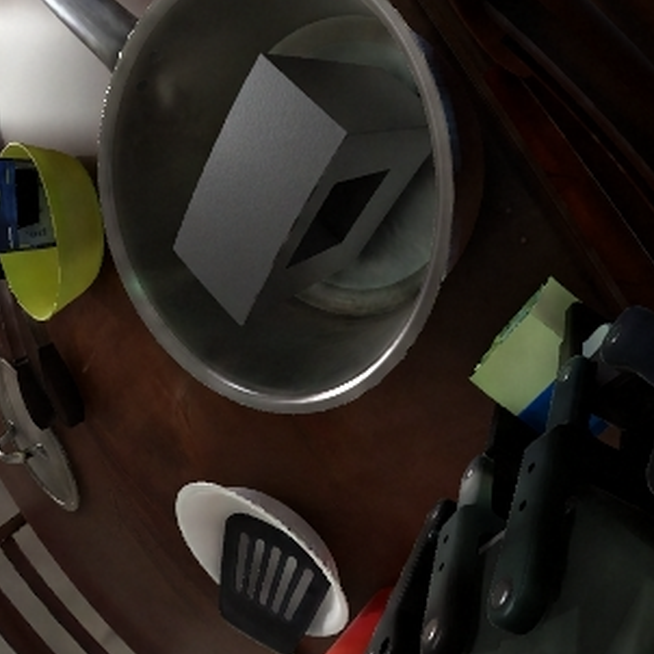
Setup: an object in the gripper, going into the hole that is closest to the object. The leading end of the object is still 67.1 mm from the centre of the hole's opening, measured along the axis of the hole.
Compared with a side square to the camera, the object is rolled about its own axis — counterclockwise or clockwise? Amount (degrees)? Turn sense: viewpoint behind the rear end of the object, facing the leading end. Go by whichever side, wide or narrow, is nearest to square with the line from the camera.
Counterclockwise, 28.6°

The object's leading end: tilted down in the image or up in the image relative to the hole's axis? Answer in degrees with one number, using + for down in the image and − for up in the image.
0.7

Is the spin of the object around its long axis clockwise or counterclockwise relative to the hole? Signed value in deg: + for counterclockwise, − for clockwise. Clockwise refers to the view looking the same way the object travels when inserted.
1.7
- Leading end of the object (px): (511, 326)
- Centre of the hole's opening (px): (338, 216)
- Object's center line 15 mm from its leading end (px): (546, 355)
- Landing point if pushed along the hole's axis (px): (359, 191)
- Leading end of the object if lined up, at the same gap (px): (489, 351)
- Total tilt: 0.8°
